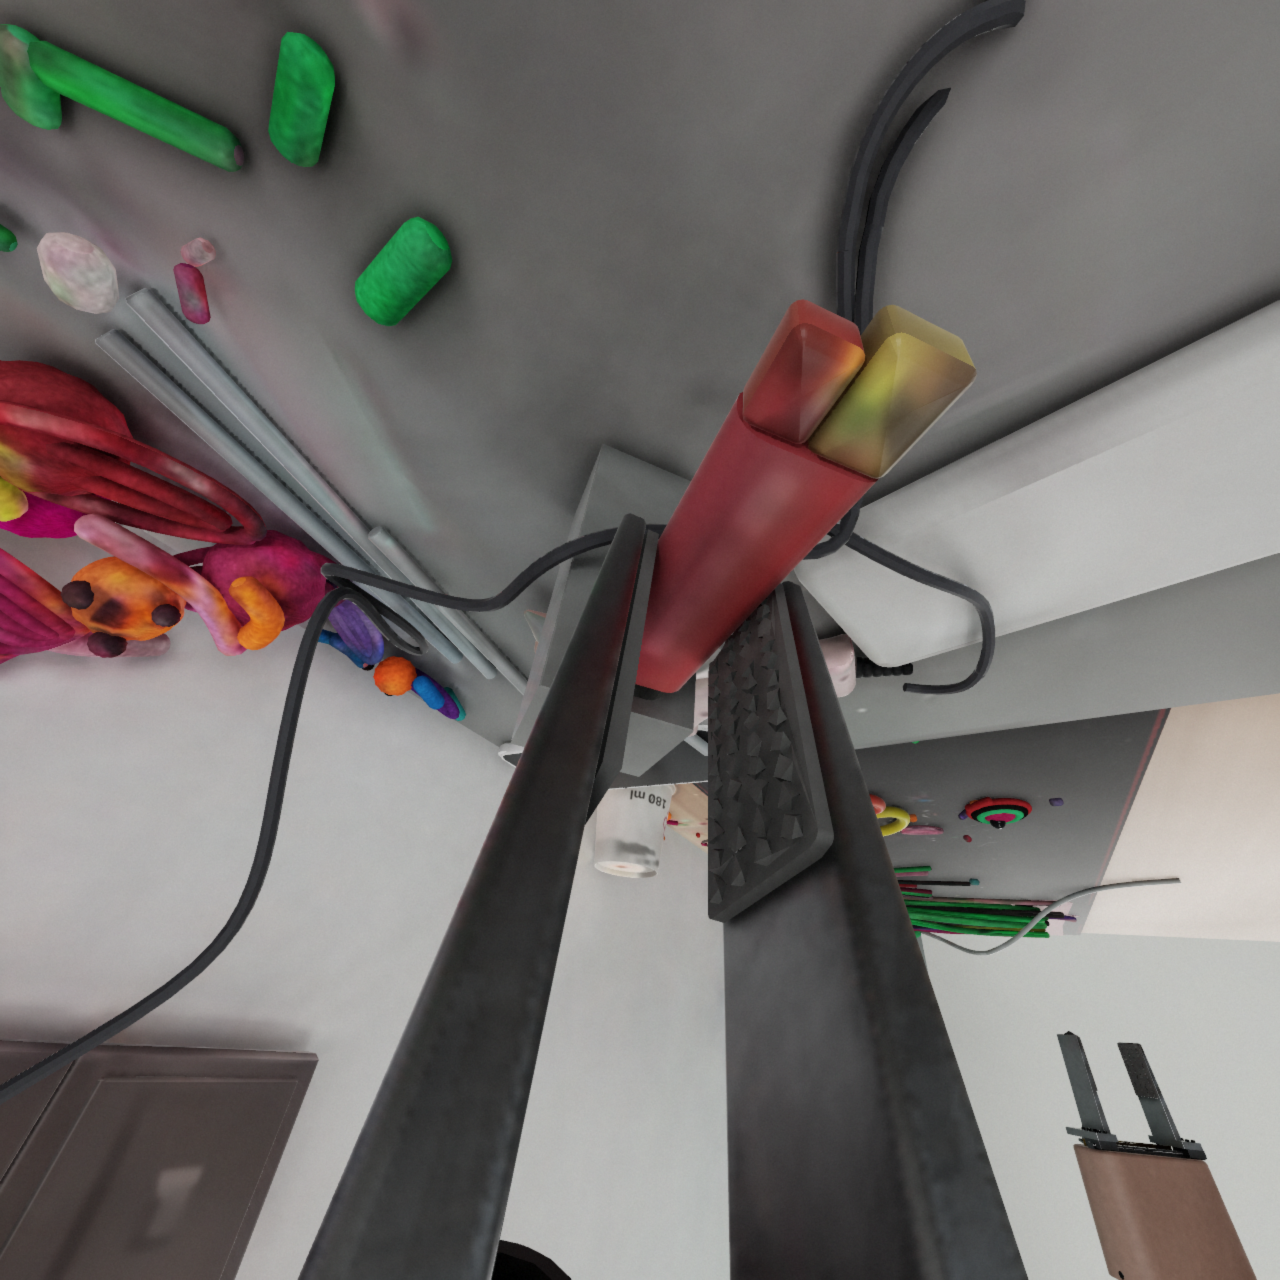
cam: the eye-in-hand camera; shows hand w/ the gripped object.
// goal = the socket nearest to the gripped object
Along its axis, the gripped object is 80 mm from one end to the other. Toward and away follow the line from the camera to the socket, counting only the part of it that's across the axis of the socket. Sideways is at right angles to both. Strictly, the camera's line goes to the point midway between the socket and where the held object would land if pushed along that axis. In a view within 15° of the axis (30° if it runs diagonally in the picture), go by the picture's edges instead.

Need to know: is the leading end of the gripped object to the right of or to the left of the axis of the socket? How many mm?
3.4 mm right
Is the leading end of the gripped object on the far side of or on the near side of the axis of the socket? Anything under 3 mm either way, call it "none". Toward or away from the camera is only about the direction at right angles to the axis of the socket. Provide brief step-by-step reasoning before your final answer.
Leading end at (640, 666), socket at (622, 667)
Gap along the axis ≈ 4.5 mm
Pushed straight in, it lands at (633, 675)
Its miss has a component of 0.1 px to the near side
Scale that way ≈ 3.41 px/mm
Offset = 0.1 / 3.41 = 0.0 mm
Final answer: none
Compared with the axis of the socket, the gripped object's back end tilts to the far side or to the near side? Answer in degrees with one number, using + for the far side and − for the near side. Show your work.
If it were straight, the gripped object would be seen about 38° from end-on
It's seen about 34° from end-on
Its back end leans 38 - 34 = 4° to the near side, so its leading end points to the far side
Final answer: -4
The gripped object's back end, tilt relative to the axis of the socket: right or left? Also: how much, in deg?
1° left
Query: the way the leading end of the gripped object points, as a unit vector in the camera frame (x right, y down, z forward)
[-0.33, 0.49, 0.80]
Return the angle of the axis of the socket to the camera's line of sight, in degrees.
36
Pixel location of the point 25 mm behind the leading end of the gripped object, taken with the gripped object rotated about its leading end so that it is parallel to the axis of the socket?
(689, 604)
